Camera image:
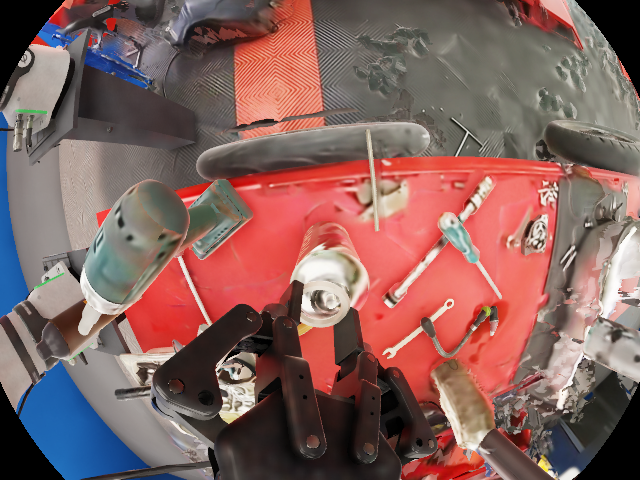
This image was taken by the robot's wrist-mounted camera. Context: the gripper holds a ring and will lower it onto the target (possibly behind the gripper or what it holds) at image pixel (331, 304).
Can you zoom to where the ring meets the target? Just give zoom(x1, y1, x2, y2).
zoom(270, 270, 370, 370)
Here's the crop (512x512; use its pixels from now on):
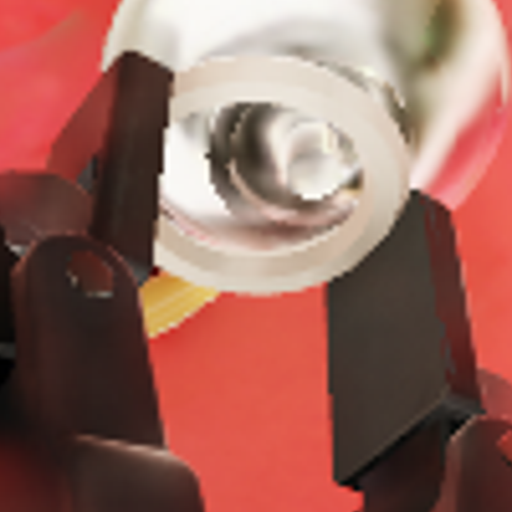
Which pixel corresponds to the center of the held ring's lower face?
(255, 168)
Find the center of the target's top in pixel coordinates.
(312, 174)
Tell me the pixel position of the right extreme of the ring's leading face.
(404, 164)
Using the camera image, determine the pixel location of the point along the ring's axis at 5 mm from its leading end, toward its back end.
(254, 193)
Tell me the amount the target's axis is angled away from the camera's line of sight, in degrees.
29 deg
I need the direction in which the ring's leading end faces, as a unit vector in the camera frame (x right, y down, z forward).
[0.02, -0.45, 0.89]
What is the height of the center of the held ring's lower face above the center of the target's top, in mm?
6 mm
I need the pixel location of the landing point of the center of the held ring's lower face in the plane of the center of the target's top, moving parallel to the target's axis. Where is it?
(255, 148)
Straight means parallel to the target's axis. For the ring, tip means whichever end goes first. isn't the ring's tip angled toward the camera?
yes
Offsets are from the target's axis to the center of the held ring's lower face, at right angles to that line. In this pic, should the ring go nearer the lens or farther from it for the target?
Farther
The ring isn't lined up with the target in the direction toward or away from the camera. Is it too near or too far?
Too near
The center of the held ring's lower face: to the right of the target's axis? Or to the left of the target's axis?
Left
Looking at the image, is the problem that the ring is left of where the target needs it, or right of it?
It's left of it.
